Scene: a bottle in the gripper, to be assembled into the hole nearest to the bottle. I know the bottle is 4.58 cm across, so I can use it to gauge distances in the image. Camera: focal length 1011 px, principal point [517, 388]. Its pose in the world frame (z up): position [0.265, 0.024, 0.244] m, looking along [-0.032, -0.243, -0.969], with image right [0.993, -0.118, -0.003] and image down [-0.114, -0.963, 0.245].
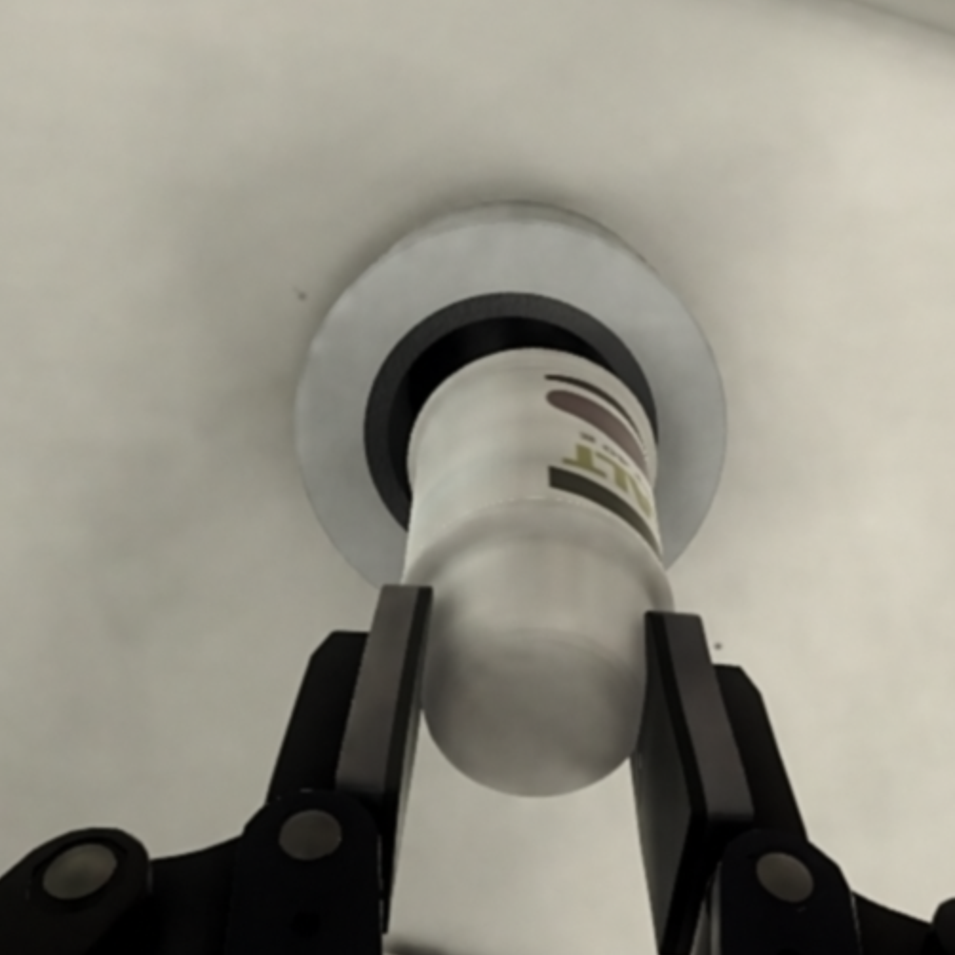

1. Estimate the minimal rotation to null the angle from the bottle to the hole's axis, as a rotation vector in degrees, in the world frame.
[-10, 1, 0]
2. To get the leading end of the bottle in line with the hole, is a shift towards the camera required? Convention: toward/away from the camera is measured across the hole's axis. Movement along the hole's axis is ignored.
yes
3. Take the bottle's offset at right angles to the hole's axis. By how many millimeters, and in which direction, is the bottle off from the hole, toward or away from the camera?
2.4 mm away from the camera
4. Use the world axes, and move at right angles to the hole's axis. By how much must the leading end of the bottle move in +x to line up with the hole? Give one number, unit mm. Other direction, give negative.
-3.7
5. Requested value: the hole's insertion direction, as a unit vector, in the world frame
[0.00, 0.00, -1.00]
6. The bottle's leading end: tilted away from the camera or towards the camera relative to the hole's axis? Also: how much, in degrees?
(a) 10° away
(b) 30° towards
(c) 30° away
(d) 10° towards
d
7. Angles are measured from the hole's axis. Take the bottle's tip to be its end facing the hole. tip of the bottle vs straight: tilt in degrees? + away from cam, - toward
-10°
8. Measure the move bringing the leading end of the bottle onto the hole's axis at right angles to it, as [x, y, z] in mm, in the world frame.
[-3.7, 2.9, 0.0]
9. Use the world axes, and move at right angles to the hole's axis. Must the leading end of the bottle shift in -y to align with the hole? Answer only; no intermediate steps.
no
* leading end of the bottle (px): [532, 461]
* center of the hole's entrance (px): [510, 437]
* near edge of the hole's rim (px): [510, 316]
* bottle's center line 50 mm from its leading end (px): [535, 629]
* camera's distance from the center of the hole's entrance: 19.5 cm
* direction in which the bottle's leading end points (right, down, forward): [0.00, -0.41, 0.91]
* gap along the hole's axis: 7.4 mm
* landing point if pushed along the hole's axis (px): [531, 449]
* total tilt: 10°
